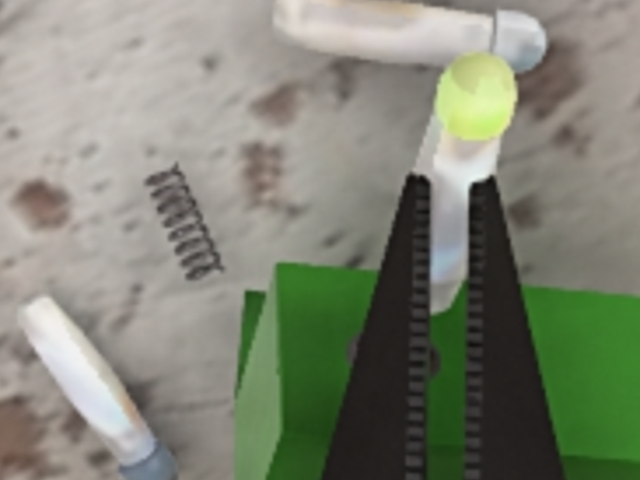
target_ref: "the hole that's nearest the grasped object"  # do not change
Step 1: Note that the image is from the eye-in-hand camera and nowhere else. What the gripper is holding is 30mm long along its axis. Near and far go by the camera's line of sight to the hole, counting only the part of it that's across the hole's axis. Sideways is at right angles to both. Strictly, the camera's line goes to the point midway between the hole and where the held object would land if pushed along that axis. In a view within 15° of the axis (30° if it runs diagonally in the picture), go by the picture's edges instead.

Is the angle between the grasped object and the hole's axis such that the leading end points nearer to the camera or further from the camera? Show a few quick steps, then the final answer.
If it were straight, the grasped object would be seen about 39° from end-on
It's seen about 37° from end-on
Its rear end leans 39 - 37 = 2° nearer to the camera, so its leading end points further from the camera
So: Further
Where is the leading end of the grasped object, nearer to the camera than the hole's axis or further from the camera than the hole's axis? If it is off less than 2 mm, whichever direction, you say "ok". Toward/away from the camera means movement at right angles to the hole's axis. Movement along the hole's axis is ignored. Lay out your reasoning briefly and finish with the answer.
Leading end at (419, 308), hole at (393, 356)
Gap along the axis ≈ 3.7 mm
Pushed straight in, it lands at (409, 333)
Its miss has a component of 27.5 px further from the camera
Scale that way ≈ 9.27 px/mm
Offset = 27.5 / 9.27 = 3.0 mm
So: Further
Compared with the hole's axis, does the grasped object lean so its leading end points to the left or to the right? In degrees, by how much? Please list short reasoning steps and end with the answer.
Leading end at (419, 308)
30 mm back along its center line: (481, 64)
If it were straight, that would be at (515, 65)
The difference has a component of 31.7 px to the left
At about 13.79 px/mm, that's 31.7 / 13.79 = 2.3 mm
Its rear end leans asin(2.3 / 30) = 4° that way, so its leading end points to the right
So: Right, 4°
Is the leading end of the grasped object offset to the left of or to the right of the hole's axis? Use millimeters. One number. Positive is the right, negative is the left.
0.5
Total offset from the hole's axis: 3.0 mm
